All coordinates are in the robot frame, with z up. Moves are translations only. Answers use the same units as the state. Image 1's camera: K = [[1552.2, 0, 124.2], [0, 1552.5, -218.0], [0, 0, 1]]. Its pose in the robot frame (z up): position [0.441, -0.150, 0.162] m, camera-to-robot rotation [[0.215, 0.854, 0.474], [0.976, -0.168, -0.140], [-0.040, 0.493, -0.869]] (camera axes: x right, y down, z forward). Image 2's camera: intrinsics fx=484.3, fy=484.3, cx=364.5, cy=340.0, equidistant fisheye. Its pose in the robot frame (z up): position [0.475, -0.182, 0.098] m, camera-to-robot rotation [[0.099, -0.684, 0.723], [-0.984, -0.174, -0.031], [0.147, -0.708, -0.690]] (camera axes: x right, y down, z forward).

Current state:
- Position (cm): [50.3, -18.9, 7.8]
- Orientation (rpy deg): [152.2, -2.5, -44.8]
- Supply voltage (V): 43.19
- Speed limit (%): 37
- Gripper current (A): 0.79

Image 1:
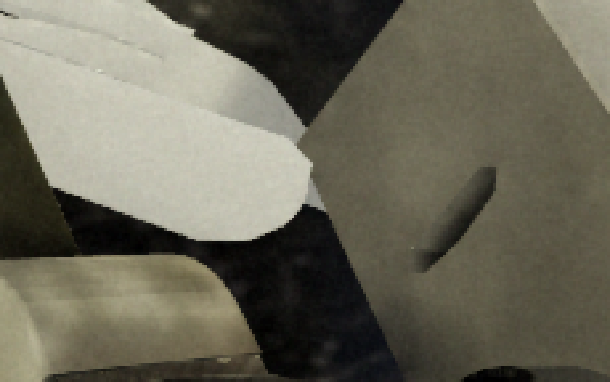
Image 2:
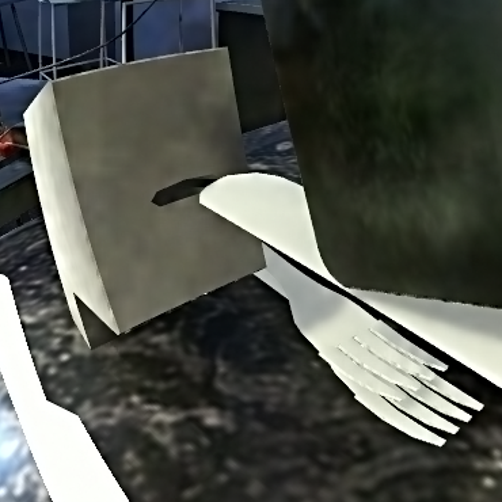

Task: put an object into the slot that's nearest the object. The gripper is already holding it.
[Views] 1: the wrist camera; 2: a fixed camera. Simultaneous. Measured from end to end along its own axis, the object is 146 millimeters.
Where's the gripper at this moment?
[50.3, -18.9, 7.8]

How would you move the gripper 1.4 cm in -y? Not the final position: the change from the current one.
[0.0, -1.4, 0.0]

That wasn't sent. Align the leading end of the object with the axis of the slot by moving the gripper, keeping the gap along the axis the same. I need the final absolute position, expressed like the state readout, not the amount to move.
[50.5, -19.1, 7.6]
